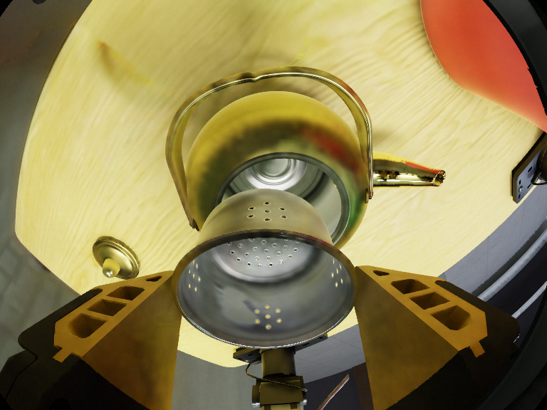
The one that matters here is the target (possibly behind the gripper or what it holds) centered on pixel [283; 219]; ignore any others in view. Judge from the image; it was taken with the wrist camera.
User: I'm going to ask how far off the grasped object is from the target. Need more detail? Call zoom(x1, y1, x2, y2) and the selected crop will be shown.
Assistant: zoom(140, 110, 400, 370)
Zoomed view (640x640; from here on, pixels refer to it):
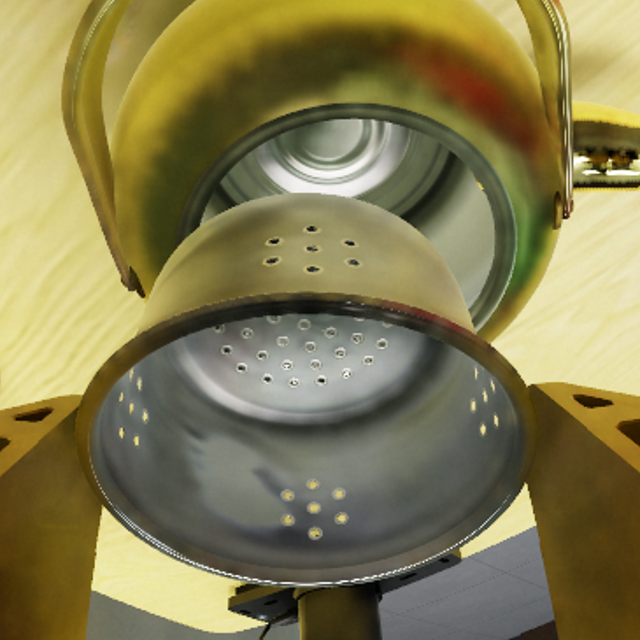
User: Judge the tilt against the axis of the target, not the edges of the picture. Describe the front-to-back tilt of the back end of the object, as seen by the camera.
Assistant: Leaning toward the camera
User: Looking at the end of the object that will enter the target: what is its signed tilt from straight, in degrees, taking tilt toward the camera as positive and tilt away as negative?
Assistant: -3.7°
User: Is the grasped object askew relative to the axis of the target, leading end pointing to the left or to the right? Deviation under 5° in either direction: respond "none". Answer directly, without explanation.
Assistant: none
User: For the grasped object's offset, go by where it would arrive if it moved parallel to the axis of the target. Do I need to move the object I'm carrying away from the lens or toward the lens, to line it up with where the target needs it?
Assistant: I need to move it toward the lens.
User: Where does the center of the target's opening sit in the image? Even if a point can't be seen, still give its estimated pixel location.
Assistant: (352, 268)
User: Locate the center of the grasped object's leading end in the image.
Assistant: (305, 323)
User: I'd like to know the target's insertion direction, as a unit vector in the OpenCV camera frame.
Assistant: [-0.05, -0.53, 0.84]
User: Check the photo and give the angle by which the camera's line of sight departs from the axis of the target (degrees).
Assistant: 36.3
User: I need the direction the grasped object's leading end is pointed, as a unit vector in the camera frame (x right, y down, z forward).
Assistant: [-0.05, -0.48, 0.88]
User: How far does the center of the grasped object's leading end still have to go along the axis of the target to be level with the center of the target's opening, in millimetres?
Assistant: 13.6 mm
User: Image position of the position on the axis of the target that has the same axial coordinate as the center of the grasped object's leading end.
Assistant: (358, 306)
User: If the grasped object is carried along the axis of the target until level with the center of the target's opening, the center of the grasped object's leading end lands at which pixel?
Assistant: (304, 284)
